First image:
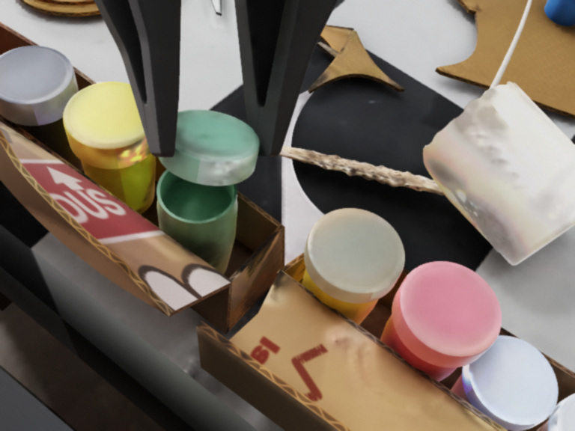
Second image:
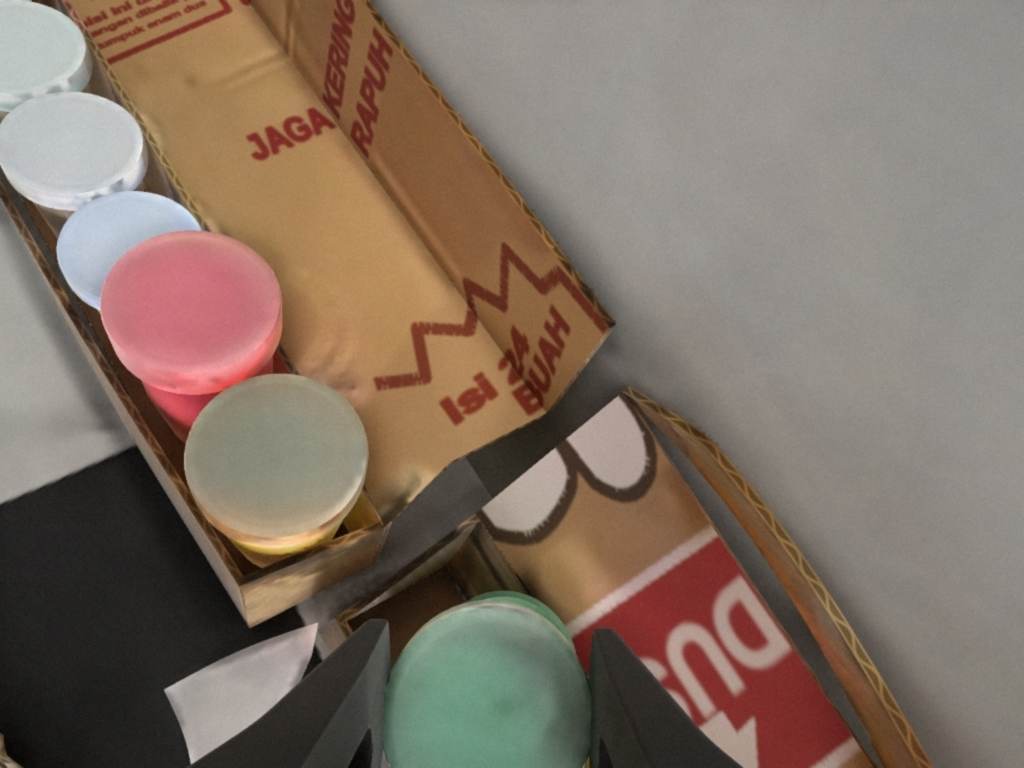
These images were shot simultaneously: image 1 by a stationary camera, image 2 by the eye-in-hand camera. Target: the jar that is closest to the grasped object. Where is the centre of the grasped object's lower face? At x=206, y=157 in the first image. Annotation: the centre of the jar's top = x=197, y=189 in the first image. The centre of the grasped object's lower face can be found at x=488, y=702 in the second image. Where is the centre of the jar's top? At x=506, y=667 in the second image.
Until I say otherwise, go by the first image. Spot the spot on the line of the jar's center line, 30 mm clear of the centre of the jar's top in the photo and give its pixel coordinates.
x=195, y=126
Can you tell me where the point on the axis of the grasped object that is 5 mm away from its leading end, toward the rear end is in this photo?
x=209, y=144
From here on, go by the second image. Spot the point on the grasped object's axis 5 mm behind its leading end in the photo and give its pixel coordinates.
x=487, y=711
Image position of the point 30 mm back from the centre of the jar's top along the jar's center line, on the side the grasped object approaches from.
x=560, y=644
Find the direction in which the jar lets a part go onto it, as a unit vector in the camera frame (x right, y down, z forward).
[-0.25, 0.43, 0.87]
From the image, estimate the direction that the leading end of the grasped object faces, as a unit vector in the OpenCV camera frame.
[-0.02, 0.17, 0.99]
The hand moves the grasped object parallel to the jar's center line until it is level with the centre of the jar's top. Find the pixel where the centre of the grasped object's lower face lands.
x=478, y=705
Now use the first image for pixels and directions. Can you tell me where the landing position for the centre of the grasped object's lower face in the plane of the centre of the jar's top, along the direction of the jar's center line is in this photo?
x=206, y=172
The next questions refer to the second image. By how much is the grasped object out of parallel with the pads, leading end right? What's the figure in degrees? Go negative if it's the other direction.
0
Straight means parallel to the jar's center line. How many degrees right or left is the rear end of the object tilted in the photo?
13° left.
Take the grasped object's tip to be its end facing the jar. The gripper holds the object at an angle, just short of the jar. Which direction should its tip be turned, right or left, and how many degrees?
Left, 13 degrees
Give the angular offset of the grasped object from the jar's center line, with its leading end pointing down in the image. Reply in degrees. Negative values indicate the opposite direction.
-17
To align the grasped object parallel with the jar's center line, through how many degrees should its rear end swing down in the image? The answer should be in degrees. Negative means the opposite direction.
-17
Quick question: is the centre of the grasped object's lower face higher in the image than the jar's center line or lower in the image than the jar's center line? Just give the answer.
lower
